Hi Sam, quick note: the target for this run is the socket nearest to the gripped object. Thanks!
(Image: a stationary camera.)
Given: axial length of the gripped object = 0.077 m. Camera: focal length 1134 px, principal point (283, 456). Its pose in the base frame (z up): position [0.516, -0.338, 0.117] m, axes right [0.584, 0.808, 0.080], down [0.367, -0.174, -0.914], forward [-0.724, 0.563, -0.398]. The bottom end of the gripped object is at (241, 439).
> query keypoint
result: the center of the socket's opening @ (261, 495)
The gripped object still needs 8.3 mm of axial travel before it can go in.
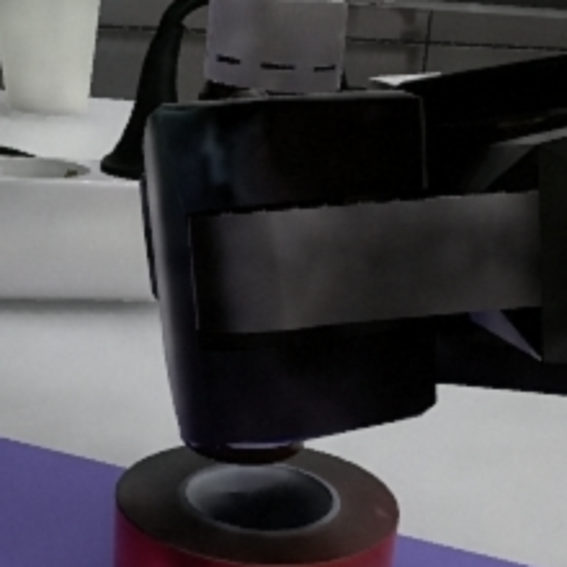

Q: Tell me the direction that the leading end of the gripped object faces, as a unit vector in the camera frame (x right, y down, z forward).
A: [-0.09, 0.89, 0.44]
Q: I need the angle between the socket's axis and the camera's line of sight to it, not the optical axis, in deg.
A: 64.5°
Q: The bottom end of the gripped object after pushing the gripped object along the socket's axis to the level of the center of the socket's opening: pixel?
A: (238, 480)
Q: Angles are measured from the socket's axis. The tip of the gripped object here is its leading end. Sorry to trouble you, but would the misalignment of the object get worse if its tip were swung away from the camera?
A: Yes
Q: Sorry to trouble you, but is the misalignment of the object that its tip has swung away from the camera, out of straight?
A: Yes
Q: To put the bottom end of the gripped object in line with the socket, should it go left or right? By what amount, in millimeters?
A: Right, 4.3 mm
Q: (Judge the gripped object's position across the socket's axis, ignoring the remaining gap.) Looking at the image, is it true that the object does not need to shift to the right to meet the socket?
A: No
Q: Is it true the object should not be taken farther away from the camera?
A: Yes
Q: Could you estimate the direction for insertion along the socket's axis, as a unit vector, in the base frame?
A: [0.00, 0.00, -1.00]
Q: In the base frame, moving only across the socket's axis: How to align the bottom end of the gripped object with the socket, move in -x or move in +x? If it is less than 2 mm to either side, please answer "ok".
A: +x
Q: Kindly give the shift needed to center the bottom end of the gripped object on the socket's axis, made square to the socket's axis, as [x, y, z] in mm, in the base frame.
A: [7.1, 0.2, 0.0]
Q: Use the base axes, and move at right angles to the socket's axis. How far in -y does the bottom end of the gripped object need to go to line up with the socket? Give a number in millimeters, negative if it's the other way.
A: -0.2
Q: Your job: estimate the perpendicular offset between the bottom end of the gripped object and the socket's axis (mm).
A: 7.1 mm
